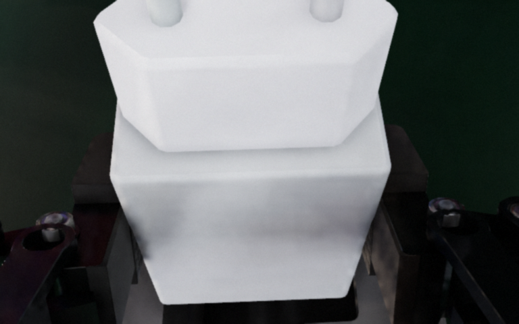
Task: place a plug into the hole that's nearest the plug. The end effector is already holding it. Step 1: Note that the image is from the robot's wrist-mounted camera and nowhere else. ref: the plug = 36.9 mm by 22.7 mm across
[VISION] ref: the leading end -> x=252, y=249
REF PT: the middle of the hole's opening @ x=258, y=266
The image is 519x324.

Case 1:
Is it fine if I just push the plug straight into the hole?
Not yet. Tilt the plug's tail end 8° left and 3° away from the camera, pivoting on its leading end. Move the plug 1.8 mm towards the camera. Then push it straight in.

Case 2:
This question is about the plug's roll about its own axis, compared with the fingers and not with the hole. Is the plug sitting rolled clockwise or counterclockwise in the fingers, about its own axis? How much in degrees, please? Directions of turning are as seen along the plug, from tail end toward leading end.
0°
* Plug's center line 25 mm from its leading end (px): x=250, y=189
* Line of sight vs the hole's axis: 24°
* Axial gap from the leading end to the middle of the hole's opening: 4.7 mm
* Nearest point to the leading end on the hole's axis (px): x=254, y=257
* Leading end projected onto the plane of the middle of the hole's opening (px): x=255, y=258
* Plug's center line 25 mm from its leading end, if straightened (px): x=229, y=189
